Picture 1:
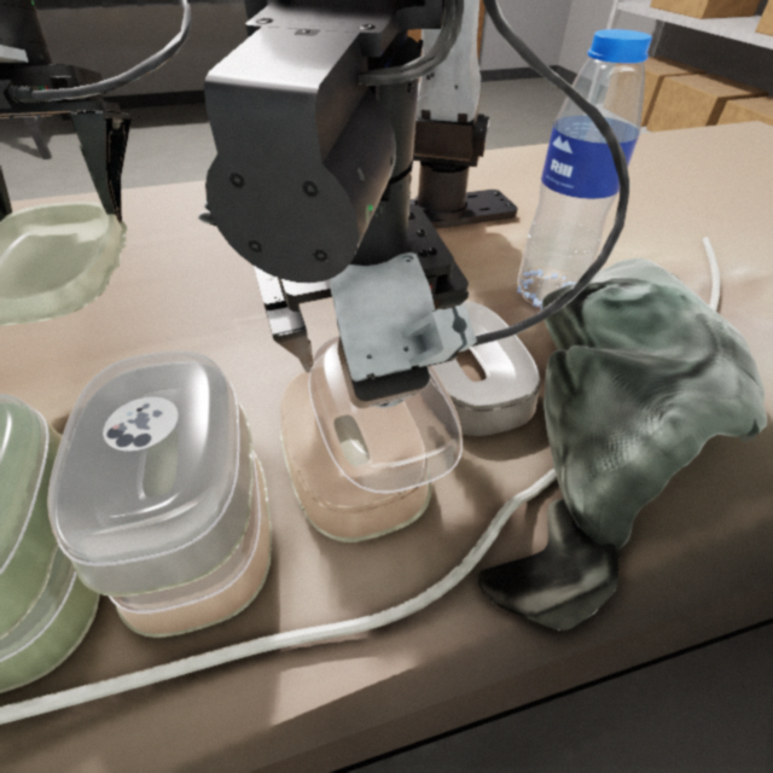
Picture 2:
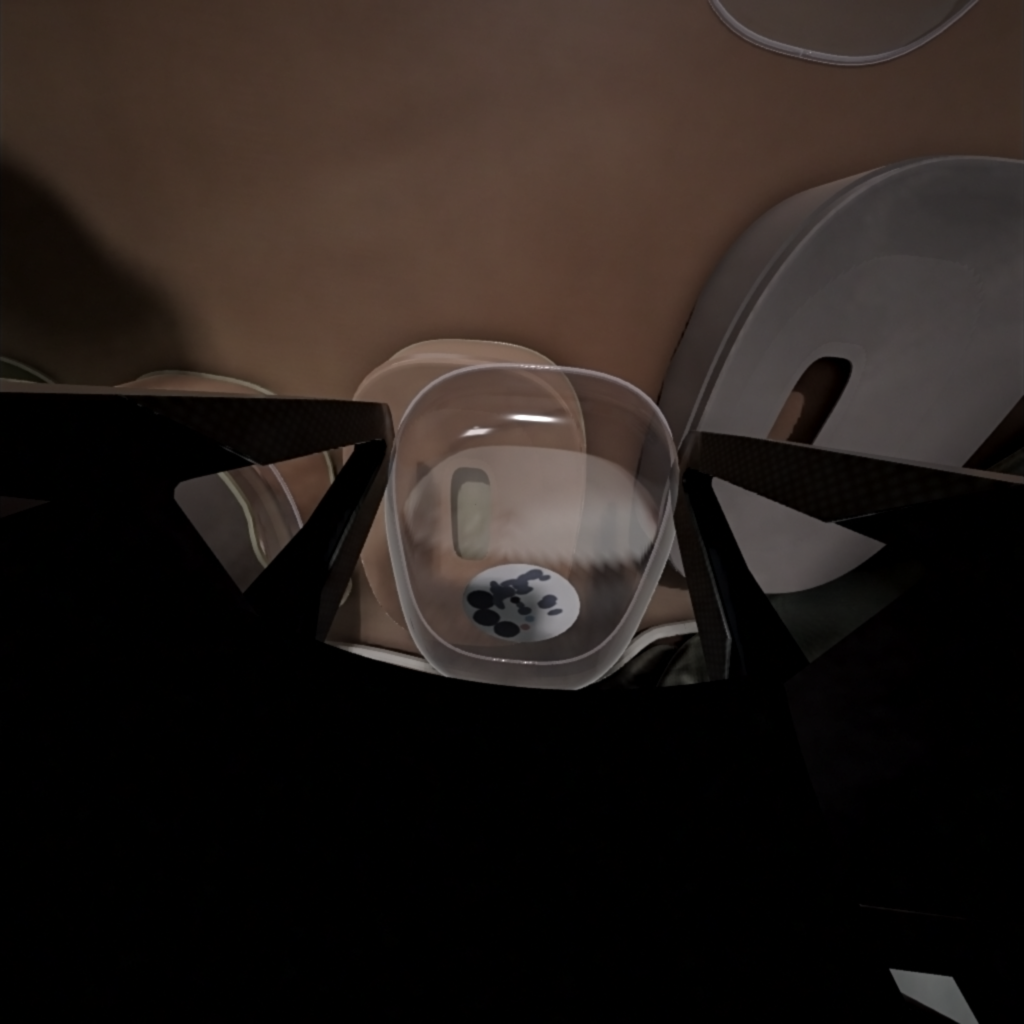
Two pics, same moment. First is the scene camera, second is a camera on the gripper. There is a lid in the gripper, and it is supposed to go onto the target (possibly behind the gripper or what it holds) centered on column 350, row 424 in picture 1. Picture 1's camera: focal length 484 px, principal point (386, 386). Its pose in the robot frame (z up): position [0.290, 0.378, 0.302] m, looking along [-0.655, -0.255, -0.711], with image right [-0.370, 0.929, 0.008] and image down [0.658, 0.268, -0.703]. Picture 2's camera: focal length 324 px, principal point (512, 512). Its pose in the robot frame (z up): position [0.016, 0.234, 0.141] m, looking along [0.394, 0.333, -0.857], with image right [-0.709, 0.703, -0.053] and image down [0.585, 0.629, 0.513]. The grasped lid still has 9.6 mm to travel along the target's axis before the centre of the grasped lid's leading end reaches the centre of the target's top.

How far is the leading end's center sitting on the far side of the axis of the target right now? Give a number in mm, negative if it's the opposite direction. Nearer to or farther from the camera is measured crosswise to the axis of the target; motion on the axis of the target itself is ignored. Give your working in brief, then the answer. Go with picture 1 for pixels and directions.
Picture 1: leading end at (381, 406), target at (350, 424)
Picture 2: leading end at (522, 559), target at (463, 540)
Let g be the gap along the axis, d the offset away from picture 1's camera, and s the offset to the right in picture 1
s ≈ 23.3 mm
In picture 1 it looks 11.0 mm out along the axis: 0.65 g + 0.76 d - 0.04 s = 11.0
In picture 2 it looks 0.7 mm out along the axis: 0.61 g - 0.79 d + 0.03 s = 0.7
Solving: g = 9.6 mm, d = 7.4 mm
Answer: 7.4

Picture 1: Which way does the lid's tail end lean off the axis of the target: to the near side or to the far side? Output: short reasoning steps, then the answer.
If it were straight, the lid would be seen about 42° from end-on
It's seen about 39° from end-on
Its tail end leans 42 - 39 = 3° to the near side, so its leading end points to the far side
Answer: near side

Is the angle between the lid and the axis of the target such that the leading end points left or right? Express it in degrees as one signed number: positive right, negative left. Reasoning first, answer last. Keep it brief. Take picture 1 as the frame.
Leading end at (381, 406)
10 mm back along its center line: (382, 397)
If it were straight, that would be at (381, 396)
The difference has a component of 0.2 px right
At about 1.42 px/mm, that's 0.2 / 1.42 = 0.1 mm
Its tail end leans asin(0.1 / 10) = 1° that way, so its leading end points left
Answer: -1

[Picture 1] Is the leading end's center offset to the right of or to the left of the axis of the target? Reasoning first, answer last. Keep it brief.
Leading end at (381, 406), target at (350, 424)
Gap along the axis ≈ 9.6 mm
Pushed straight on, it lands at (381, 415)
Its miss has a component of 32.0 px right
Scale that way ≈ 1.37 px/mm
Offset = 32.0 / 1.37 = 23.4 mm
Answer: right
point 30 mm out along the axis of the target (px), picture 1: (348, 395)
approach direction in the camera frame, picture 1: [-0.01, 0.70, 0.71]
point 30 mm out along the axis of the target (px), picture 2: (447, 594)
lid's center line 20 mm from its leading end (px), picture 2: (520, 601)
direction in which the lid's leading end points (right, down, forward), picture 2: [0.07, -0.57, 0.82]
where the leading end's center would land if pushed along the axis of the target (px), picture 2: (523, 544)
